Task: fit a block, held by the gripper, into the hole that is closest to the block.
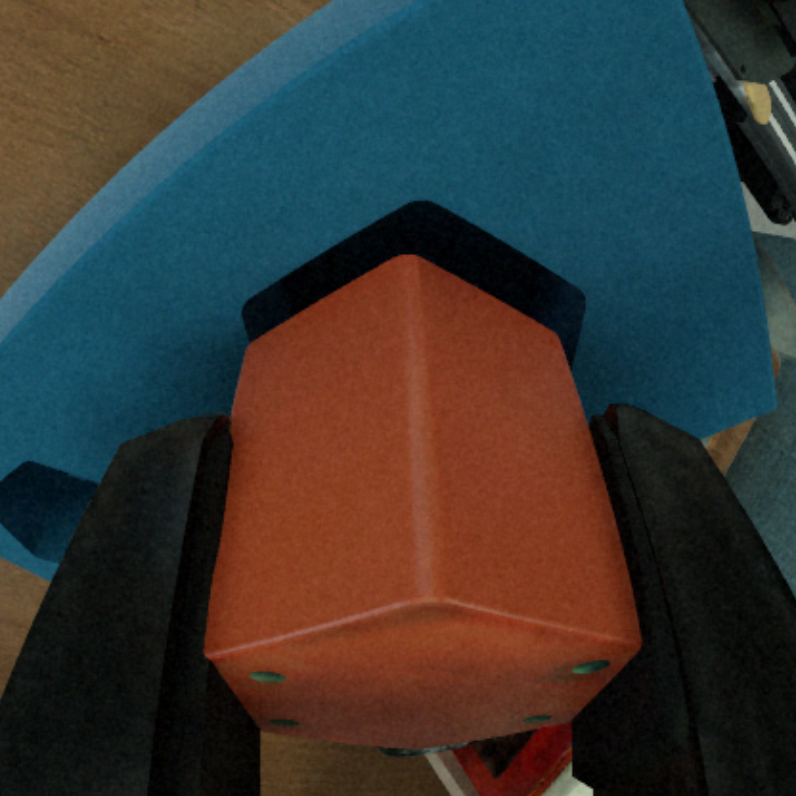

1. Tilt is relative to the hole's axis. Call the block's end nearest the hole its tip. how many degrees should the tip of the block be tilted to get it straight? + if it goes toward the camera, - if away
+3°
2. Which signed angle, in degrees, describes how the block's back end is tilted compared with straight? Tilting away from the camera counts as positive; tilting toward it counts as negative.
-3°
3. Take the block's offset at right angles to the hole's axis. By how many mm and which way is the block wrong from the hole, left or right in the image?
1.9 mm left
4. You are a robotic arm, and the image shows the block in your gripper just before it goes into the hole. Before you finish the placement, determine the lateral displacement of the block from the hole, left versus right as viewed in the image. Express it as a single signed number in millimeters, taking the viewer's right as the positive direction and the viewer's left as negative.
-1.9 mm
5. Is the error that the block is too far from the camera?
Yes
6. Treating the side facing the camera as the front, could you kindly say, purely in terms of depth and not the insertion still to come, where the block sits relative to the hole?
Behind it
